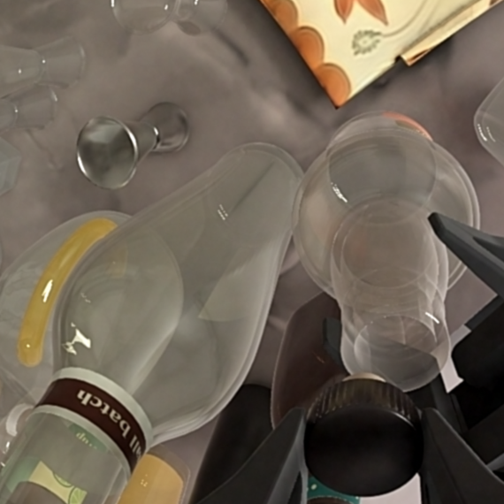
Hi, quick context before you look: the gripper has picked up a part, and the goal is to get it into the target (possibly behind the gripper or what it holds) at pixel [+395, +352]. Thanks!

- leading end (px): (363, 395)
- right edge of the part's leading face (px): (391, 394)
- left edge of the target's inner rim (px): (353, 353)
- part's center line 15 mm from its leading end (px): (363, 425)
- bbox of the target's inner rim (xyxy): [353, 316, 438, 384]
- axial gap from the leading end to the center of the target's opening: 4.8 mm
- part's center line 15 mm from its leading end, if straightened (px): (362, 433)
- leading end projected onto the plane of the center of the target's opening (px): (363, 384)
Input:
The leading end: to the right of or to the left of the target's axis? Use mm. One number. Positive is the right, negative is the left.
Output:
-9.1
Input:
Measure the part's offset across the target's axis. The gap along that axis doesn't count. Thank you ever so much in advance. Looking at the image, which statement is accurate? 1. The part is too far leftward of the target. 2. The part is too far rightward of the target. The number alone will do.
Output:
1
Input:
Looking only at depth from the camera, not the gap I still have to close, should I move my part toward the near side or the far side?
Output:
Toward the near side.
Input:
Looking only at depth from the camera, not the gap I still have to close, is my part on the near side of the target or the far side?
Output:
It's on the far side.
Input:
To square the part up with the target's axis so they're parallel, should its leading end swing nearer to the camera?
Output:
yes
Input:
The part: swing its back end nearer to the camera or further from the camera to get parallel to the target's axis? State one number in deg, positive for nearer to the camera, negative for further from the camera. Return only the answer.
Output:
-11
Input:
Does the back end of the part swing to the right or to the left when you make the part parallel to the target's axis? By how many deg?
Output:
1° left
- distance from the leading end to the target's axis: 14.4 mm
